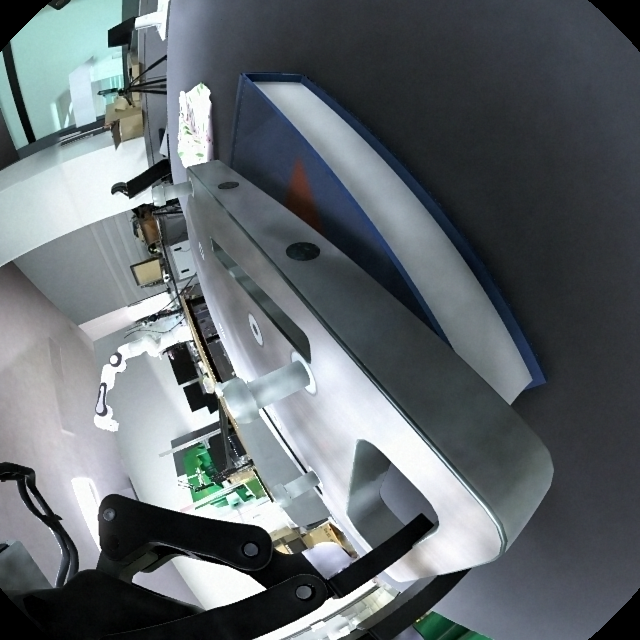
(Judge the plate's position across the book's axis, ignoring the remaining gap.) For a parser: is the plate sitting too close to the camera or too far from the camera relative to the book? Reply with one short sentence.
It is too close to the camera.
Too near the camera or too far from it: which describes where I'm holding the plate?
Too near the camera.
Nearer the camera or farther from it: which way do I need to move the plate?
Farther from it.
